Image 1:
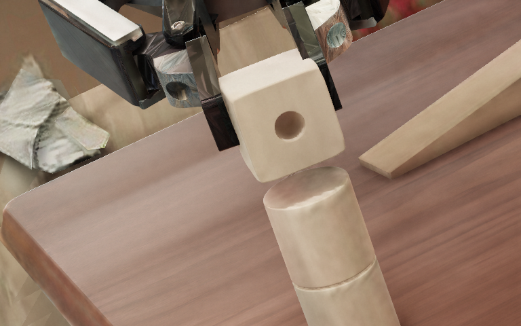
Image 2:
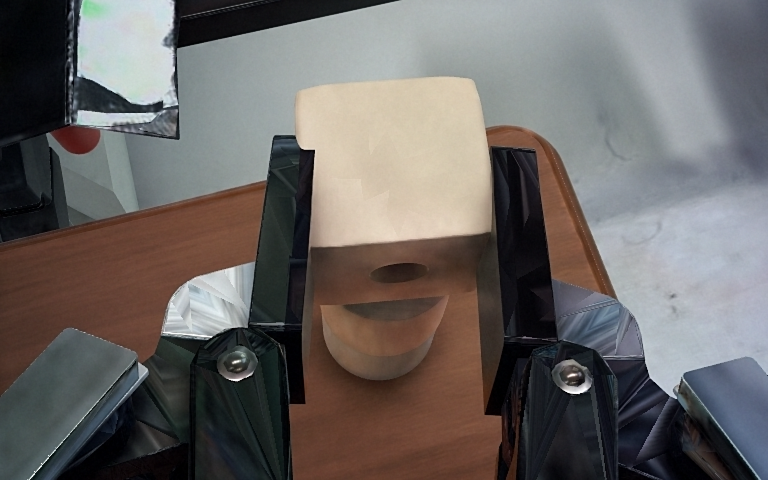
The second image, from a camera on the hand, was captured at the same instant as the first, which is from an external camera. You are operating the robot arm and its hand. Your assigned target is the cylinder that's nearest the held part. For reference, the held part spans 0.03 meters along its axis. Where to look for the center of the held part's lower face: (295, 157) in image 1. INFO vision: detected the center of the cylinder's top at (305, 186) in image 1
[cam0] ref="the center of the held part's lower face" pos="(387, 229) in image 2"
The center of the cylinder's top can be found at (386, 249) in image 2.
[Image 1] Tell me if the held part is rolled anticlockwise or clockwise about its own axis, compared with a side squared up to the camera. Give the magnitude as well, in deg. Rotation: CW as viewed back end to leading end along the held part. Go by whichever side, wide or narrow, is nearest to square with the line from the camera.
7° anticlockwise
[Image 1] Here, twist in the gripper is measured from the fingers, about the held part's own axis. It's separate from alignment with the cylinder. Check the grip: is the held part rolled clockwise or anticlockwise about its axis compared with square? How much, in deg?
8° anticlockwise
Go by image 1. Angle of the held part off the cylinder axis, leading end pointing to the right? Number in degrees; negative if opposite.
0
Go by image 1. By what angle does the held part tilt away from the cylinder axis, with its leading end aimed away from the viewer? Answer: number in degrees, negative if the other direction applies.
-1
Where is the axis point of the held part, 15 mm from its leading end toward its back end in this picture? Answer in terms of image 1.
(280, 114)
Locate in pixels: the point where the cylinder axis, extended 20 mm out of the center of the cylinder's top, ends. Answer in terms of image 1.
(285, 131)
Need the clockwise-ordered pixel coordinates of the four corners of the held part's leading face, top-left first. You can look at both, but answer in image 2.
(302, 167), (458, 156), (477, 294), (312, 308)
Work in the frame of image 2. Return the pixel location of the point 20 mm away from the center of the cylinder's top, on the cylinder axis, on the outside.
(390, 207)
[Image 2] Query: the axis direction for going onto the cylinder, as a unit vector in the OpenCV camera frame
[-0.03, 0.38, 0.93]
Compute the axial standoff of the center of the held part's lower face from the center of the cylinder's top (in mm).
10.7
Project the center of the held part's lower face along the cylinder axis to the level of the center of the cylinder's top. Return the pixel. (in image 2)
(386, 250)
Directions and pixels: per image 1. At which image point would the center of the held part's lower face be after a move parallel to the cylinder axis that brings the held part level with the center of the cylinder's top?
(305, 186)
